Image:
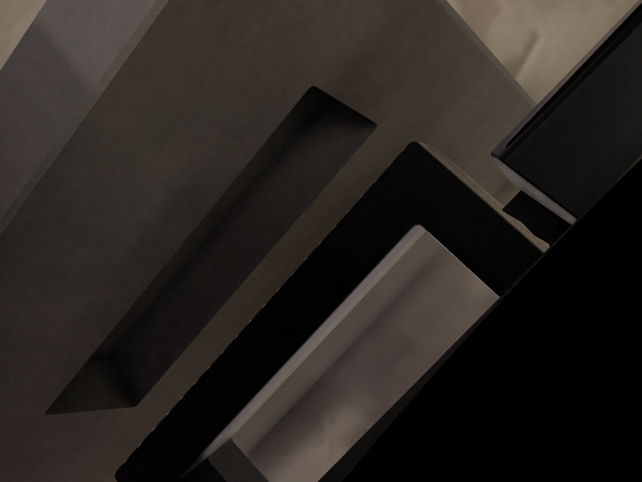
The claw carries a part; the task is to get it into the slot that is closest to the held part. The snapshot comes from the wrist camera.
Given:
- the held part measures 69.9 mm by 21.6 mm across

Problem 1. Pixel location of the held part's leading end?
(274, 309)
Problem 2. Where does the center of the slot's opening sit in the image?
(210, 270)
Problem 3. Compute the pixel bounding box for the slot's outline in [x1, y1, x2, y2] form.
[42, 84, 378, 415]
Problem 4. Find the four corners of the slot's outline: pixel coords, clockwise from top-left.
(312, 84), (378, 124), (135, 406), (42, 415)
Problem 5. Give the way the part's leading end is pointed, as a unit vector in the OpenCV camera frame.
[-0.69, -0.68, 0.25]
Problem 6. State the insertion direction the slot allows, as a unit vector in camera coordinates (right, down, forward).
[-0.56, -0.66, 0.51]
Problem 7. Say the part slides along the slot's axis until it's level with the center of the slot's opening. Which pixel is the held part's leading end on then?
(230, 253)
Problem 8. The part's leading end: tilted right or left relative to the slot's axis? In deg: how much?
left, 7°
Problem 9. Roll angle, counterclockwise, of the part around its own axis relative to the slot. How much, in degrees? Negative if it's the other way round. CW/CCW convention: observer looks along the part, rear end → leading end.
-1
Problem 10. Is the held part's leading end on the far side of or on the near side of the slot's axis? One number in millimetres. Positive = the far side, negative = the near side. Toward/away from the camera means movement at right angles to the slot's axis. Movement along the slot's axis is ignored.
0
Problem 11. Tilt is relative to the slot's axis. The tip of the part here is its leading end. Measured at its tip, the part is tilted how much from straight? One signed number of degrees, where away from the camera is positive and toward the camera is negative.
-15°
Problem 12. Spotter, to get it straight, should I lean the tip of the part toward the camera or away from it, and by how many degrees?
Away from the camera, 15°
